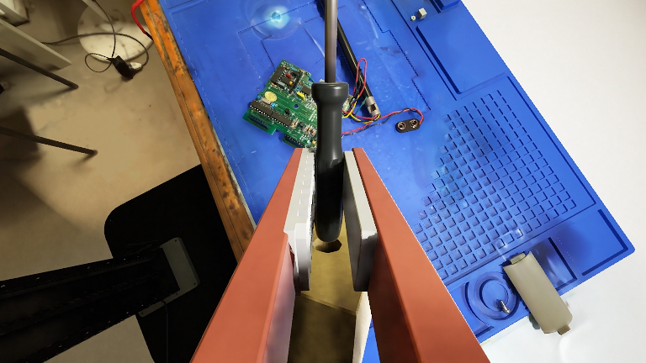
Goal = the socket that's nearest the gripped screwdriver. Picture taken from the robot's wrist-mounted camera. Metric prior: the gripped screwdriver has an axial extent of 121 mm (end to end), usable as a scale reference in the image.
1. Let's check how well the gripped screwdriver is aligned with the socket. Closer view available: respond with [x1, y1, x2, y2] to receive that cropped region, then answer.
[260, 140, 400, 280]
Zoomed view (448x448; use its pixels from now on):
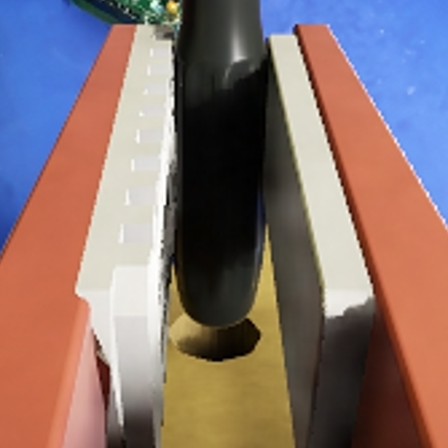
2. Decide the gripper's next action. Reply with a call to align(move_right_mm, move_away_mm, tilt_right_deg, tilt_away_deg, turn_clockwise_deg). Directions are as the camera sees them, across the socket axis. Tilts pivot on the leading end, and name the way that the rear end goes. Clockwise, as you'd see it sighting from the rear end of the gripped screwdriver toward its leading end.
align(-0.2, 2.6, 1, 14, 0)
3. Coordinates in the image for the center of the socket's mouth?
(214, 333)
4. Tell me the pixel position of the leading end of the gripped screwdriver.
(216, 308)
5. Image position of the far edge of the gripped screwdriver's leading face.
(217, 283)
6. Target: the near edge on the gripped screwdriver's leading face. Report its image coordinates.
(216, 335)
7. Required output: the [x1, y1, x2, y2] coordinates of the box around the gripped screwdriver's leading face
[181, 283, 252, 335]
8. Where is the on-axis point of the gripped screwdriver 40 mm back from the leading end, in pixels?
(221, 18)
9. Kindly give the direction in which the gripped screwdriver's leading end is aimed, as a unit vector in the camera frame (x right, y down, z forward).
[0.00, 0.87, 0.49]
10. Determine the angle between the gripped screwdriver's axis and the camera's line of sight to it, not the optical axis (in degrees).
46 degrees
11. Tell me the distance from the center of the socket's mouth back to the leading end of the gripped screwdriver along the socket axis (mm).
5.4 mm
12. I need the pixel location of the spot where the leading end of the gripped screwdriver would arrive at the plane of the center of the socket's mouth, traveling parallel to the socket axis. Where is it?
(215, 344)
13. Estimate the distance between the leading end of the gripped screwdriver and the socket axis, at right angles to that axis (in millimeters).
2.6 mm
